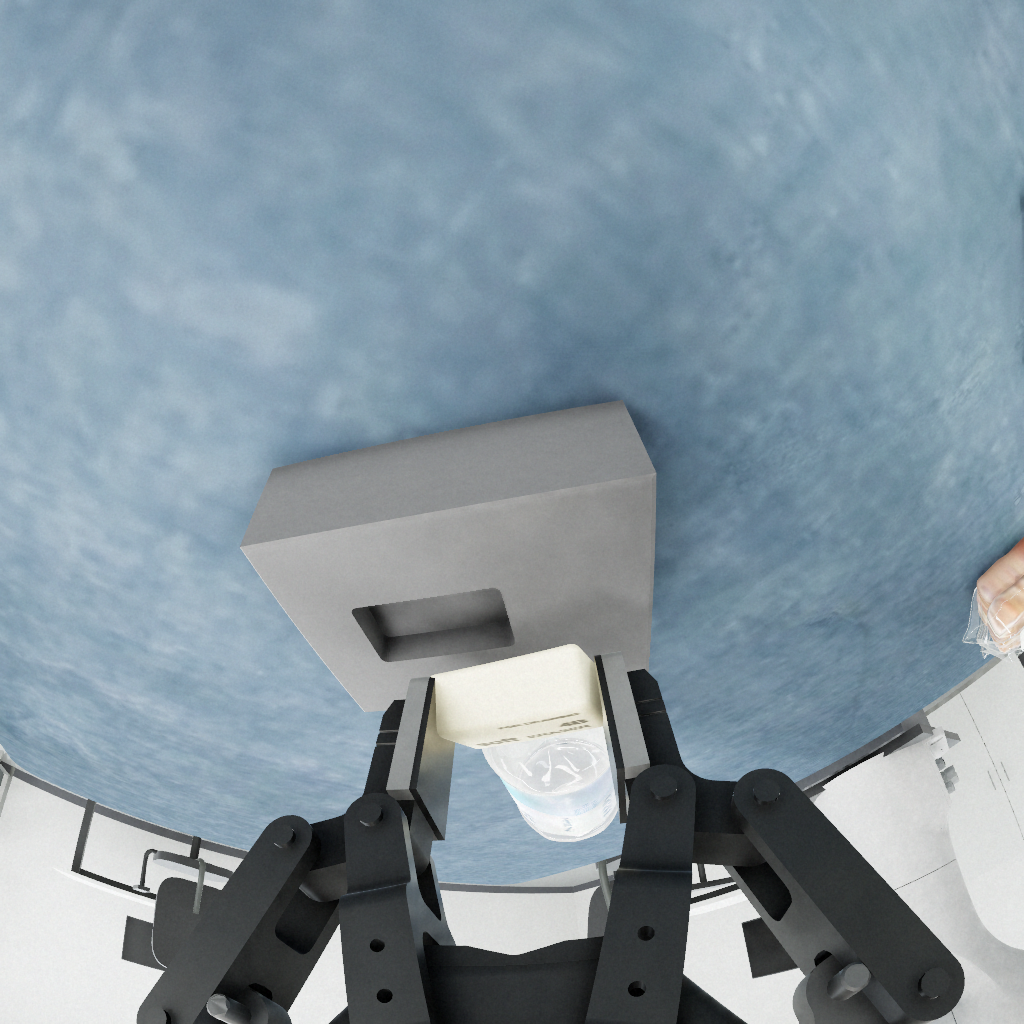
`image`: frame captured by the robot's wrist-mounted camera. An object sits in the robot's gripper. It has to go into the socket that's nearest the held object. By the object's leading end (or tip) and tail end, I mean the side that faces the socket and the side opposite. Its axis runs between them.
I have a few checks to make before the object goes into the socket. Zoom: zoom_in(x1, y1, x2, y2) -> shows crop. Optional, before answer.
zoom_in(220, 250, 810, 840)
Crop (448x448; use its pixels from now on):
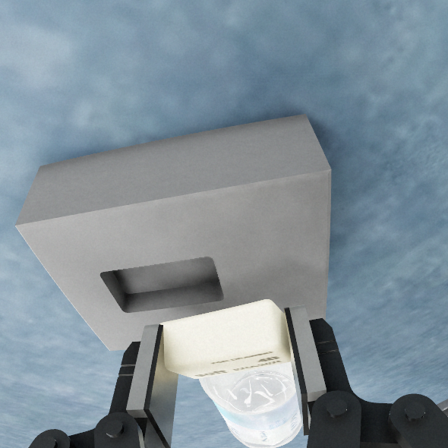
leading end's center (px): (225, 321)
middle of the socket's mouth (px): (163, 287)
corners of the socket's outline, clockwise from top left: (97, 272), (212, 255), (225, 300), (124, 313)
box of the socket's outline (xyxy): [97, 255, 225, 313]
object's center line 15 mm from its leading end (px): (230, 363)
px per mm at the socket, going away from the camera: 1.6
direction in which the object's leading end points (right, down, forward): [-0.09, -0.81, 0.59]
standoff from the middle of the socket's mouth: 1.7 cm
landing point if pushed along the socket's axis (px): (222, 281)
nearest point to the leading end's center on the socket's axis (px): (162, 327)
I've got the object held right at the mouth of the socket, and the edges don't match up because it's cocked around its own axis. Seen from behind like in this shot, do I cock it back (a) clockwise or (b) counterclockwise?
a
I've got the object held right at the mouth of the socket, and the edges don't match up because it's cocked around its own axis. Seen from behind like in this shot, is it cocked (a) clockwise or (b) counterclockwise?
b
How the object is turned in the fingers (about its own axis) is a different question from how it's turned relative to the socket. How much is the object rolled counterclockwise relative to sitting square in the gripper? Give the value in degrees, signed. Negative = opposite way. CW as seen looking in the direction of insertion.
14
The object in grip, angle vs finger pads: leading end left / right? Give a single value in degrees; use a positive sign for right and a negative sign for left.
0
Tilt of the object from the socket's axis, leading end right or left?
left
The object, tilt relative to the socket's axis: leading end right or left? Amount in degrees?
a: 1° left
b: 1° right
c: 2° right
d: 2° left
d
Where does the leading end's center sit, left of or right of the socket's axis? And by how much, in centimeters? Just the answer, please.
right, 2.2 cm
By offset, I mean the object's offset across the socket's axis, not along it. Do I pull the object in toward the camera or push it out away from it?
Push it out away from the camera, 3 mm.
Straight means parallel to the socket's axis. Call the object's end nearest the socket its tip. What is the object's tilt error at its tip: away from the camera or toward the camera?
The tip is off by 12° toward the camera.
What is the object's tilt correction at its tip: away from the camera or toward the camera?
The tip needs 12° away from the camera.
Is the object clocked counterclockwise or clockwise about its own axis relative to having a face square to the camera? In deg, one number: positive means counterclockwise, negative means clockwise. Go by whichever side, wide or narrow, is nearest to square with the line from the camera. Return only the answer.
21
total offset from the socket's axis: 2.2 cm
